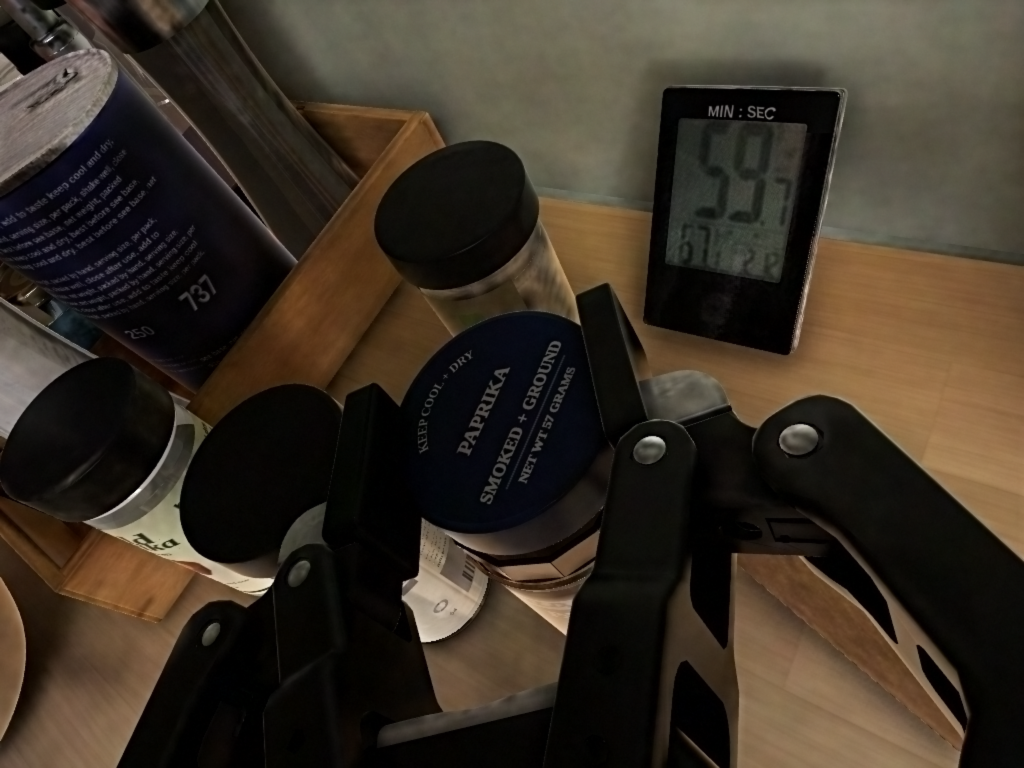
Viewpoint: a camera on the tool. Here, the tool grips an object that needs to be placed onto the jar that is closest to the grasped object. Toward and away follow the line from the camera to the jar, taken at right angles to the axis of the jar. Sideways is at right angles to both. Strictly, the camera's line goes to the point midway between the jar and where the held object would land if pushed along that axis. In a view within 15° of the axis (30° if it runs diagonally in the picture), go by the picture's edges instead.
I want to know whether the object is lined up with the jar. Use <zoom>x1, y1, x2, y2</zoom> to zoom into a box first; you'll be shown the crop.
<zoom>340, 280, 690, 630</zoom>
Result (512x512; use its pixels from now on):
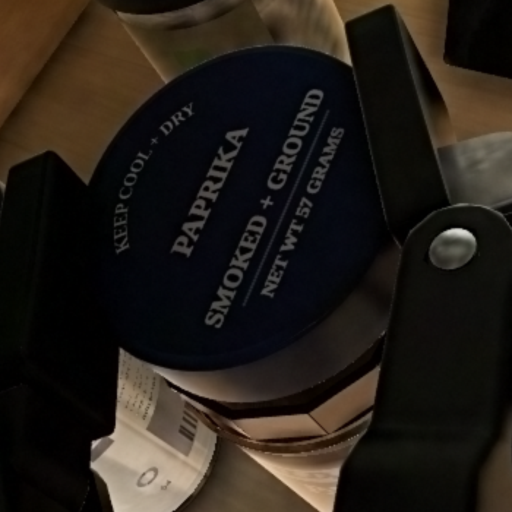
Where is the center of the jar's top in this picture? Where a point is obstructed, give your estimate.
(271, 275)
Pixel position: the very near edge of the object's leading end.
(360, 356)
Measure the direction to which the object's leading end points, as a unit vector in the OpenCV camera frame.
[0.44, 0.48, 0.76]
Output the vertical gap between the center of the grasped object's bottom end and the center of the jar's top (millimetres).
6
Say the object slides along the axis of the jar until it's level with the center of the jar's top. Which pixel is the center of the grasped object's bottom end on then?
(278, 251)
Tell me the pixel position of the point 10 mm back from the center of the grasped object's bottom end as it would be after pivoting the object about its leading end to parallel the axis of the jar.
(241, 201)
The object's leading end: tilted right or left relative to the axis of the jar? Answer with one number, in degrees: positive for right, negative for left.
5.2
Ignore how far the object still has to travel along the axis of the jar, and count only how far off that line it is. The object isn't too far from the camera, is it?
Yes, it is.
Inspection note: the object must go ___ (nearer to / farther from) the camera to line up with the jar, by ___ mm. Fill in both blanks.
Nearer to, 3 mm
